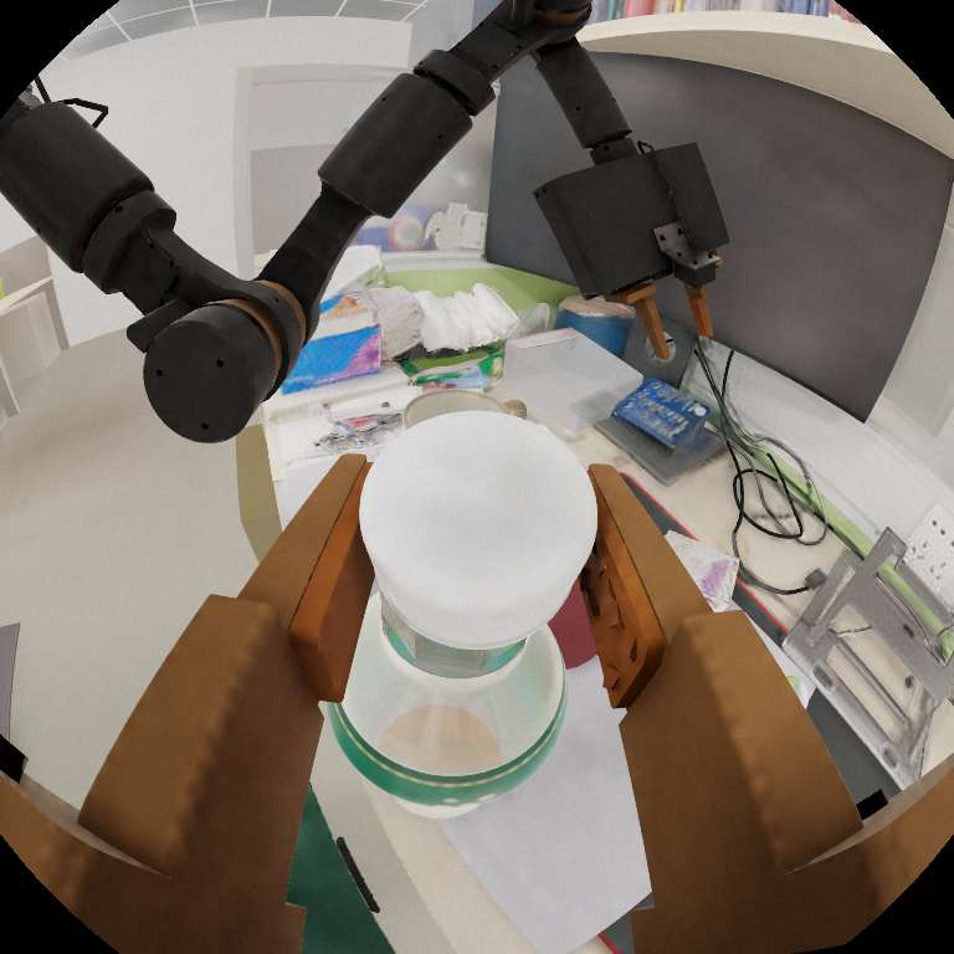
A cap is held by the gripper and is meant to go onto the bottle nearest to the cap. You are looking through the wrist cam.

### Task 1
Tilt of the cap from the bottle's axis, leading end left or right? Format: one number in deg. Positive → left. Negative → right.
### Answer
-2.2
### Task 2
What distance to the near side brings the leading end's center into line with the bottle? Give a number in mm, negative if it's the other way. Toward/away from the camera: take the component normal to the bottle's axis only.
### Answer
+2.4
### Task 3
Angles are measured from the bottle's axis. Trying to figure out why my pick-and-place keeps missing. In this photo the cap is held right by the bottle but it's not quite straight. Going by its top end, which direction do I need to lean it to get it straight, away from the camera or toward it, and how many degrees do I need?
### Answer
Away from the camera, 14.7°
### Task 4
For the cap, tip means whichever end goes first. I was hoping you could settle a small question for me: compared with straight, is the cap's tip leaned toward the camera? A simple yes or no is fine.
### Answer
No
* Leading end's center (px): (475, 551)
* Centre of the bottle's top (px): (460, 579)
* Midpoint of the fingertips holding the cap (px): (476, 497)
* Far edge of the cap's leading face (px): (485, 470)
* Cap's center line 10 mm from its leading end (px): (478, 519)
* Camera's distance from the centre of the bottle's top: 6.4 cm
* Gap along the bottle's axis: 4.4 mm
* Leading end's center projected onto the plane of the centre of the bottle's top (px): (472, 568)
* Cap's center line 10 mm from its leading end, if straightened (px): (483, 504)
